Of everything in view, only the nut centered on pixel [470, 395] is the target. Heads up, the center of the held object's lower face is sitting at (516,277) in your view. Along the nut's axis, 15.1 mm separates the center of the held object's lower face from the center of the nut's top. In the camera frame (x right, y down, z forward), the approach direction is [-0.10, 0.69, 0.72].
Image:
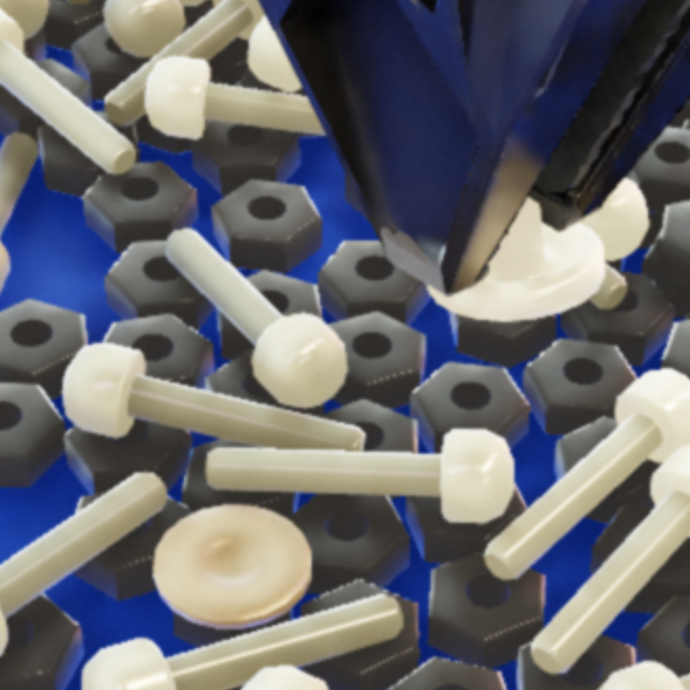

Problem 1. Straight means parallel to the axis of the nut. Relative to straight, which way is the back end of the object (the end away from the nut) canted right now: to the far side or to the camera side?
Far side
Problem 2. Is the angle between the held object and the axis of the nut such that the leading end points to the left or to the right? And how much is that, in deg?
8° right
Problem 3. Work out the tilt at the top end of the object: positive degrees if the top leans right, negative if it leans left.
-8°
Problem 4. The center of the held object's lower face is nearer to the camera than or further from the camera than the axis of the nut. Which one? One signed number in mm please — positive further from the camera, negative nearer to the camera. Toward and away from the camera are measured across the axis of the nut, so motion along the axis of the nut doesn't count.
-4.7
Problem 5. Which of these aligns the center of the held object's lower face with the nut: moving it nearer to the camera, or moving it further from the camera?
further
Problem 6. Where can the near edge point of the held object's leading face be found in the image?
(511,321)
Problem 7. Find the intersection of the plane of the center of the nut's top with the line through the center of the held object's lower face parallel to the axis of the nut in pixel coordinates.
(504,444)
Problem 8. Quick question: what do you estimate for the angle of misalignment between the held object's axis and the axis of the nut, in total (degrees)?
14
